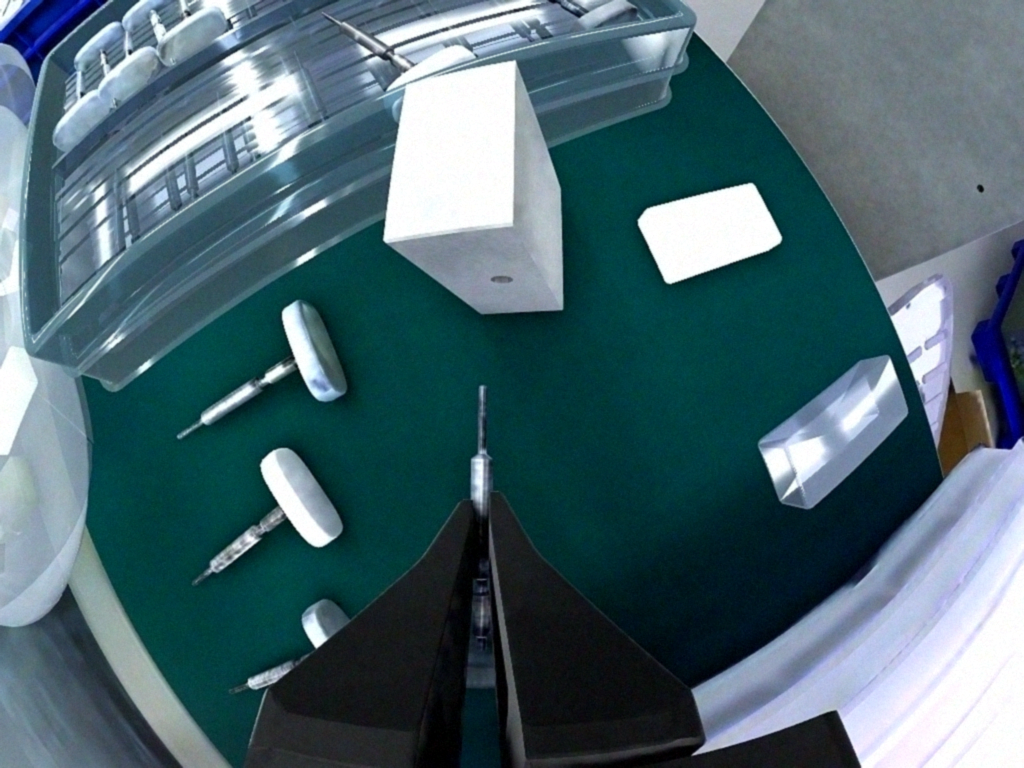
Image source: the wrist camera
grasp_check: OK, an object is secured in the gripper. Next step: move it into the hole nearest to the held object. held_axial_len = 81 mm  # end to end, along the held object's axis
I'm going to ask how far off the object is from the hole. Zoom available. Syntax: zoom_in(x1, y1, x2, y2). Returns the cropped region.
zoom_in(340, 170, 700, 530)
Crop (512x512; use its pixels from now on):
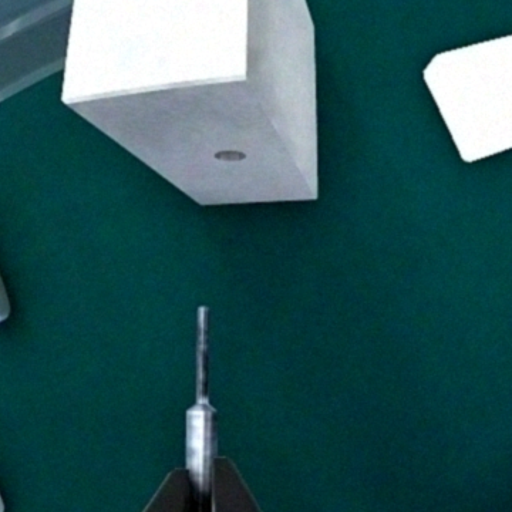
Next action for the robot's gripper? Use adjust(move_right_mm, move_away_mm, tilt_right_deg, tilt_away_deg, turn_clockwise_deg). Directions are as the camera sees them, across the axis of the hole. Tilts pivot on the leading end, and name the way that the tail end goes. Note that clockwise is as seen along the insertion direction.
adjust(4.4, 2.1, 0, 1, 0)
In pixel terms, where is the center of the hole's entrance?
(230, 156)
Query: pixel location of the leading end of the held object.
(203, 306)
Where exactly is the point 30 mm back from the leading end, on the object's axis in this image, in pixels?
(201, 470)
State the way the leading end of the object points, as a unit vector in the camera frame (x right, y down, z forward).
[0.01, -0.99, 0.12]
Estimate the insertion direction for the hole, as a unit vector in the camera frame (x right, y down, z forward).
[0.01, -1.00, 0.10]
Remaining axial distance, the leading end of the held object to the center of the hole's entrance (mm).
30 mm
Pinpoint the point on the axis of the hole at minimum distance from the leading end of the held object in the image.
(227, 307)
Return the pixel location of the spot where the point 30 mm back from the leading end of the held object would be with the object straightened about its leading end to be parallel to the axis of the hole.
(201, 469)
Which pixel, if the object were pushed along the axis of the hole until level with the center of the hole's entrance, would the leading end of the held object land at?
(207, 151)
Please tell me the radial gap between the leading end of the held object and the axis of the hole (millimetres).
5 mm
